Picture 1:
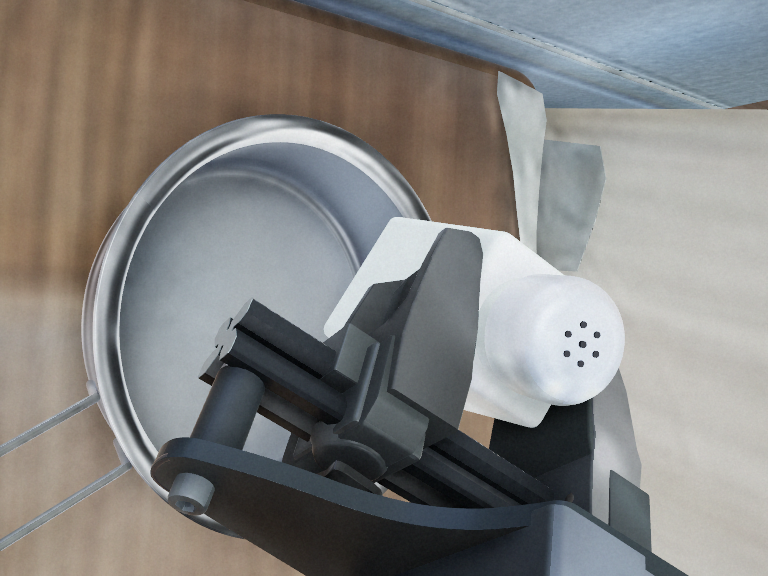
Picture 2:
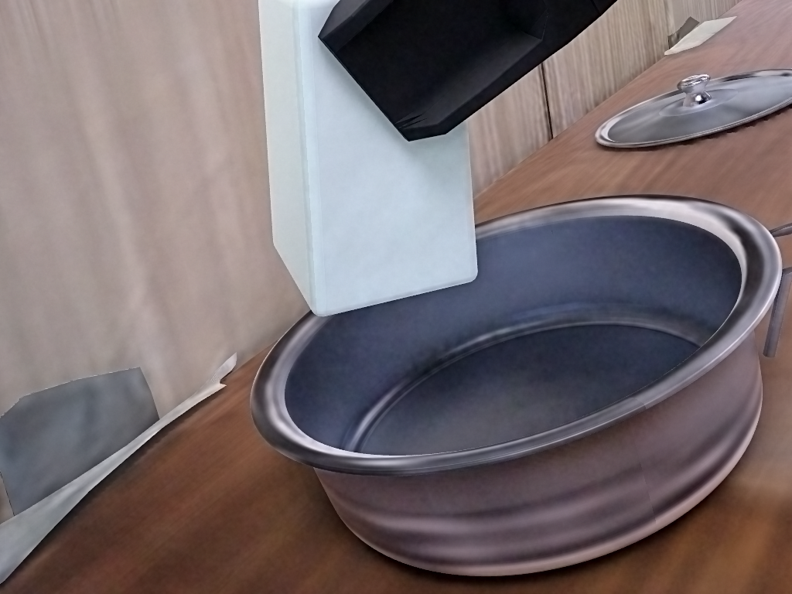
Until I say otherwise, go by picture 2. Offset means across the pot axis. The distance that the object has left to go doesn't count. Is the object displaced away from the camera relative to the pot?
Yes
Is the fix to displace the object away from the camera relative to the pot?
No
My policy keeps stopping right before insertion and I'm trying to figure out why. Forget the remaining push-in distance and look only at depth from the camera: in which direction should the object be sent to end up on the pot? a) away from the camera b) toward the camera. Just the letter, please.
b
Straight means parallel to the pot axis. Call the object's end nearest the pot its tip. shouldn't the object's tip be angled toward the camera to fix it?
yes
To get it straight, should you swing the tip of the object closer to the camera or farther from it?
closer
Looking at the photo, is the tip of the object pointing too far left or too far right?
It's pointing too far left.
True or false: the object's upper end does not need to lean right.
true
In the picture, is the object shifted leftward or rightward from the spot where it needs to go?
It's shifted leftward.
